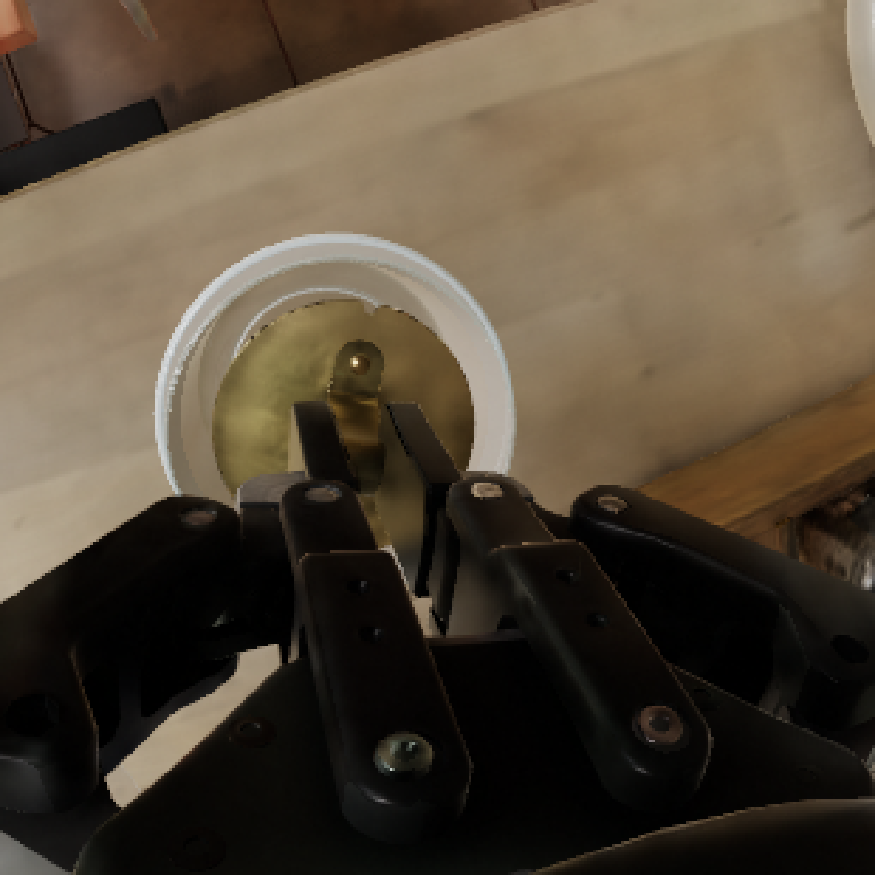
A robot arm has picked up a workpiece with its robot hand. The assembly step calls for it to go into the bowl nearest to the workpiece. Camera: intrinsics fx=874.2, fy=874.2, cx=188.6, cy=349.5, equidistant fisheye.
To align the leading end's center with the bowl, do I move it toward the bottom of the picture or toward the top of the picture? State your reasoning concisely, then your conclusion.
Leading end at (344, 430), bowl at (342, 435)
Gap along the axis ≈ 12.3 mm
Pushed straight in, it lands at (339, 418)
Its miss has a component of 17.7 px toward the top of the picture
Scale that way ≈ 4.06 px/mm
Offset = 17.7 / 4.06 = 4.4 mm
Answer: down
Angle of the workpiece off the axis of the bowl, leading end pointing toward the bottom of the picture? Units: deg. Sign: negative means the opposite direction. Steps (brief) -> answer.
Leading end at (344, 430)
20 mm back along its center line: (350, 456)
If it were straight, that would be at (352, 454)
The difference has a component of 2.3 px toward the bottom of the picture
At about 4.75 px/mm, that's 2.3 / 4.75 = 0.5 mm
Its rear end leans asin(0.5 / 20) = 1° that way, so its leading end points toward the top of the picture
Answer: -1
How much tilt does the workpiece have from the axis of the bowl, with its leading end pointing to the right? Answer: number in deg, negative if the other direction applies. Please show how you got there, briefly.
Leading end at (344, 430)
20 mm back along its center line: (350, 456)
If it were straight, that would be at (352, 454)
The difference has a component of 2.1 px to the left
At about 4.88 px/mm, that's 2.1 / 4.88 = 0.4 mm
Its rear end leans asin(0.4 / 20) = 1° that way, so its leading end points to the right
Answer: 1
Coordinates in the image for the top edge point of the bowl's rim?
(347, 259)
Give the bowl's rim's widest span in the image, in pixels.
345
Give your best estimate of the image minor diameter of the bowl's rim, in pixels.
330
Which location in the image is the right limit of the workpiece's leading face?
(473, 431)
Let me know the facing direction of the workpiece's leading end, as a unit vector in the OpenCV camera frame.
[0.11, -0.18, 0.98]
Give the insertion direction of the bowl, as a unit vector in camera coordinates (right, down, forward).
[0.09, -0.15, 0.98]
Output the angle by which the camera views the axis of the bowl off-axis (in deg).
15
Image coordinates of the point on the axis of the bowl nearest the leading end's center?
(346, 449)
